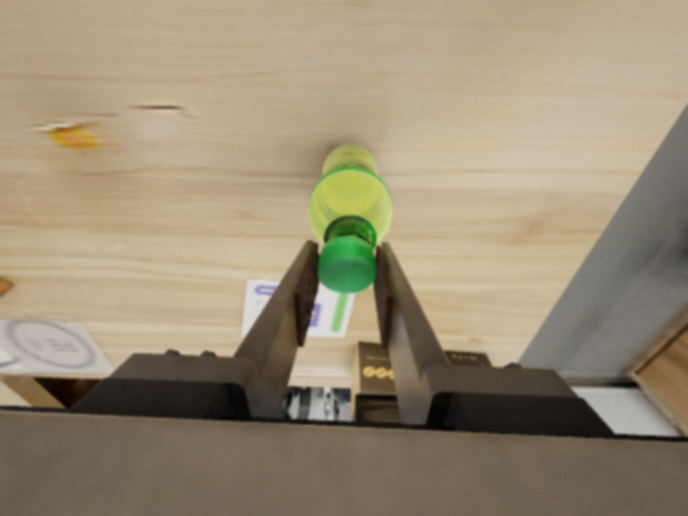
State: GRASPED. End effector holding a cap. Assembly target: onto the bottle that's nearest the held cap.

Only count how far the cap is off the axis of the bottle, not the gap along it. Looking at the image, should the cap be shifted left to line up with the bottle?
No
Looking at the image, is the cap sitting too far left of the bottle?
Yes
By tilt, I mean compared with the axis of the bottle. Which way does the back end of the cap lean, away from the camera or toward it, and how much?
Away from the camera, 13 degrees.
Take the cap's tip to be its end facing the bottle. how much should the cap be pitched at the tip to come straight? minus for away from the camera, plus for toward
-13°
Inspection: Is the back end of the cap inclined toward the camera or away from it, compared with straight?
The back end is inclined 13° away from the camera.
